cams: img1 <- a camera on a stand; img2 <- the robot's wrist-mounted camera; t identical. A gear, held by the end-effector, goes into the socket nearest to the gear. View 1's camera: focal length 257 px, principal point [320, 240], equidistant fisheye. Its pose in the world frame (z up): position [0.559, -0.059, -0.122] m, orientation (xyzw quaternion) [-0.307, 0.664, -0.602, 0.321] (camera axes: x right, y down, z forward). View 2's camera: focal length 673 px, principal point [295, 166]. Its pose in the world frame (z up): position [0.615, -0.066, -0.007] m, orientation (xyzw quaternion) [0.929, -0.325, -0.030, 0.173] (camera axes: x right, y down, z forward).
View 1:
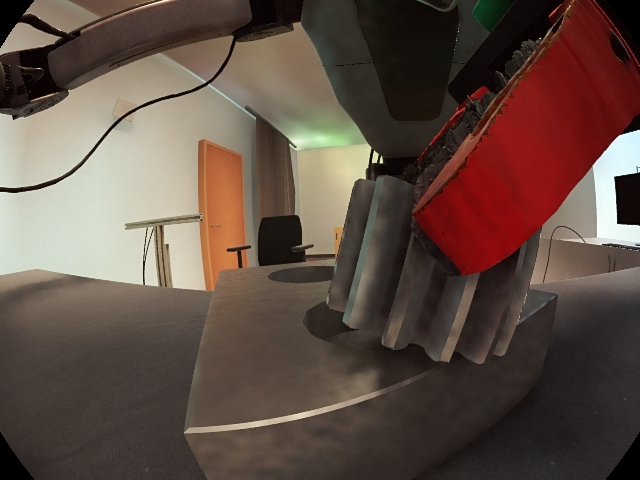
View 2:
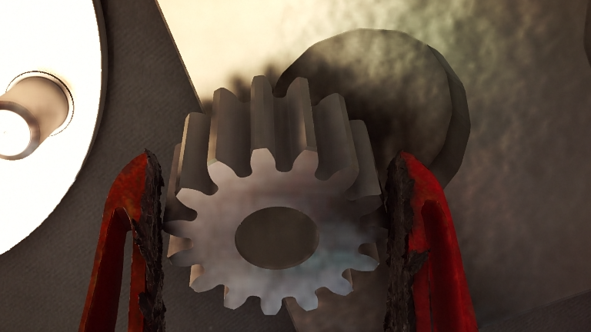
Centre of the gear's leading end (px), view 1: [418, 318]
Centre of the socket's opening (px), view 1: [380, 313]
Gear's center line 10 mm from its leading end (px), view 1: [431, 275]
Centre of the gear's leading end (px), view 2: [273, 160]
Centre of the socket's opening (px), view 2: [367, 133]
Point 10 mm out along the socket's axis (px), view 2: [374, 147]
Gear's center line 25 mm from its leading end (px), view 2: [277, 238]
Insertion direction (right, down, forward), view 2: [-0.06, -0.34, 0.94]
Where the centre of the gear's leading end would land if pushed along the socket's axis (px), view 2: [273, 151]
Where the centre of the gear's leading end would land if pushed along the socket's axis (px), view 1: [416, 342]
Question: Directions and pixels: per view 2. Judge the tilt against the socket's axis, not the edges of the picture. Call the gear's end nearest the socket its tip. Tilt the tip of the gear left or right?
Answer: Left
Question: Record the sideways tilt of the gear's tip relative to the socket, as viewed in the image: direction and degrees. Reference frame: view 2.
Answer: Right, 5°
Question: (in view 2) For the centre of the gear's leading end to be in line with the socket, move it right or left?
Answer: Right
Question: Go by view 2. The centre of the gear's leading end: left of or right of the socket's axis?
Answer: Left
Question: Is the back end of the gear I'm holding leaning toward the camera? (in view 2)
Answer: No.
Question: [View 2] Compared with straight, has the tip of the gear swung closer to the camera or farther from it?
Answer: closer
